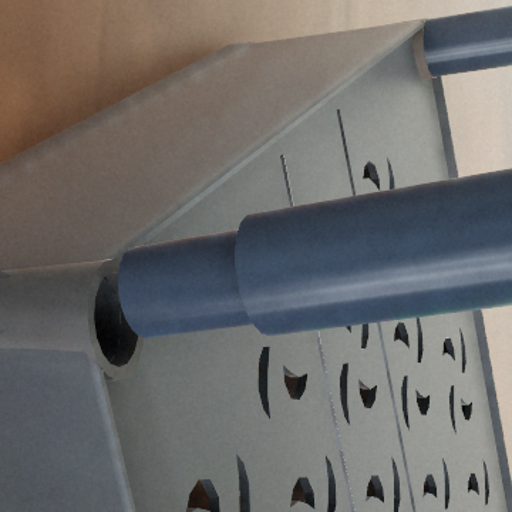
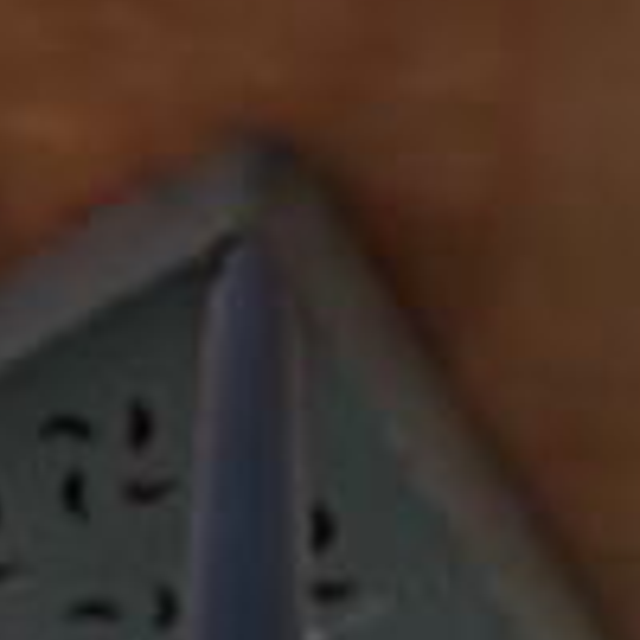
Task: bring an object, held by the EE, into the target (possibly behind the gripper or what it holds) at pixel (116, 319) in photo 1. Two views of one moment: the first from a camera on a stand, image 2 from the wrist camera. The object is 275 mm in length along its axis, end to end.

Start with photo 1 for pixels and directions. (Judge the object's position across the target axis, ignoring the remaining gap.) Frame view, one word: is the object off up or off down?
up

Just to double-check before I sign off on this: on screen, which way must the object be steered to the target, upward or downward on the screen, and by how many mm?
Downward, 3 mm

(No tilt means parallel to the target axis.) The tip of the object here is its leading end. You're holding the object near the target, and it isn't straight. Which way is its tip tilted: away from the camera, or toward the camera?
away

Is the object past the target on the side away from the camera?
No

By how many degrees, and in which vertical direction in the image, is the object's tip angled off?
4° down
